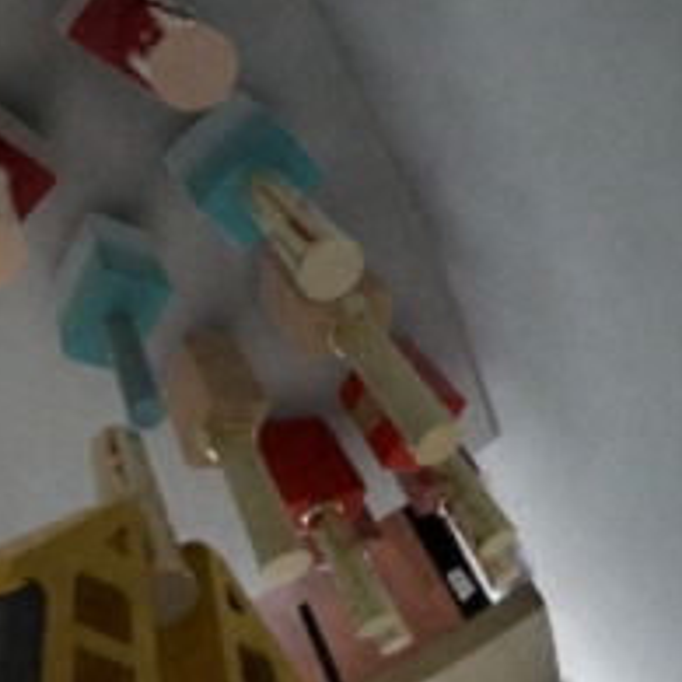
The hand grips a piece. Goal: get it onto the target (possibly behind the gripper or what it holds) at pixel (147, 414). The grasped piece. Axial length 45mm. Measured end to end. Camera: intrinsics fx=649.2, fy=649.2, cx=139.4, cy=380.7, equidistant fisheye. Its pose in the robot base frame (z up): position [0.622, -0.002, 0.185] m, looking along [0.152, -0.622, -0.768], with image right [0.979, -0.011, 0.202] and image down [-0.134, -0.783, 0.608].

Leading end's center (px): (116, 448)
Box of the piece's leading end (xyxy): [88, 425, 143, 470]
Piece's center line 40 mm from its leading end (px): (150, 580)
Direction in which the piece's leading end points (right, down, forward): [-0.18, -0.49, 0.85]
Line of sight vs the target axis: 43°
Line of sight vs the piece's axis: 37°
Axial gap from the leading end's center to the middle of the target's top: 6 mm
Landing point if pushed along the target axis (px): (111, 431)
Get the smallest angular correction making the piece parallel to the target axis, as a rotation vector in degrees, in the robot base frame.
[8, 1, 0]
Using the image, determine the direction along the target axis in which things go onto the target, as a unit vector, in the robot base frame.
[0.00, 0.00, -1.00]
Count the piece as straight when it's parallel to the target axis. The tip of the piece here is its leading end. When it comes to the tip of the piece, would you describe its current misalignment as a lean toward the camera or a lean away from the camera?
Away
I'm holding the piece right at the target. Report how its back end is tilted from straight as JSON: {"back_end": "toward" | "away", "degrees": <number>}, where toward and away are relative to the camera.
{"back_end": "toward", "degrees": 8}
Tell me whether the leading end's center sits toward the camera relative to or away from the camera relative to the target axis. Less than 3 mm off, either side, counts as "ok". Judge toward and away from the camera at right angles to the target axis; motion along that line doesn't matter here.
ok
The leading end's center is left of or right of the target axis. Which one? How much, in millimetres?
Left, 9 mm
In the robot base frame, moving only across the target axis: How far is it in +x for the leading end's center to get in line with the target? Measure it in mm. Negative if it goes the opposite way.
8
